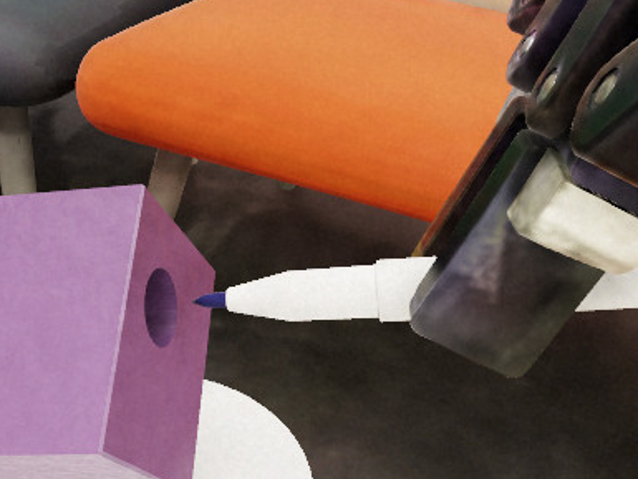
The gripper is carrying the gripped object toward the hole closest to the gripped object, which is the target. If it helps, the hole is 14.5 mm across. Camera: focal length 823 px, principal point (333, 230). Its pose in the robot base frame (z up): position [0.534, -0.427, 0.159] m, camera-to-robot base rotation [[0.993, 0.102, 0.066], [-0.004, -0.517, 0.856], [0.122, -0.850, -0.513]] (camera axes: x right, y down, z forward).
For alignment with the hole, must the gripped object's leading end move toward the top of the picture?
No
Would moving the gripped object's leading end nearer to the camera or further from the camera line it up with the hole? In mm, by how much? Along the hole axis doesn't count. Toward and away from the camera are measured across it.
Further, 3 mm
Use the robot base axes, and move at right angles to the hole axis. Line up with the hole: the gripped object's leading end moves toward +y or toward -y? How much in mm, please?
+y, 2 mm
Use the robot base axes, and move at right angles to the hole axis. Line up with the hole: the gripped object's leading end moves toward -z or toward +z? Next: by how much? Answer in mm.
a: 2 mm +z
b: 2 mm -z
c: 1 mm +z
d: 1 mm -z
b
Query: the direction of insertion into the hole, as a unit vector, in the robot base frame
[-0.95, 0.15, -0.28]
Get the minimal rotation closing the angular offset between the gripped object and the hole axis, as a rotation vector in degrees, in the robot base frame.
[1, -3, -5]
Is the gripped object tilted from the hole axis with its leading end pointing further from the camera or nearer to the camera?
Nearer
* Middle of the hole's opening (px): (161, 307)
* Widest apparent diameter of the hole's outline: 80 px
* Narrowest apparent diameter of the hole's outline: 33 px
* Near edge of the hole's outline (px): (144, 308)
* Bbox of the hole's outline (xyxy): [144, 267, 177, 347]
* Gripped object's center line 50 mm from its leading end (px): (473, 285)
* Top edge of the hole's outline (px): (160, 267)
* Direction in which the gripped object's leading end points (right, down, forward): [-0.99, 0.07, 0.10]
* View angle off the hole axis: 66 degrees
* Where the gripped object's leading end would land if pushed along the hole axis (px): (155, 303)
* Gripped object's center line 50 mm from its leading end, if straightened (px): (474, 287)
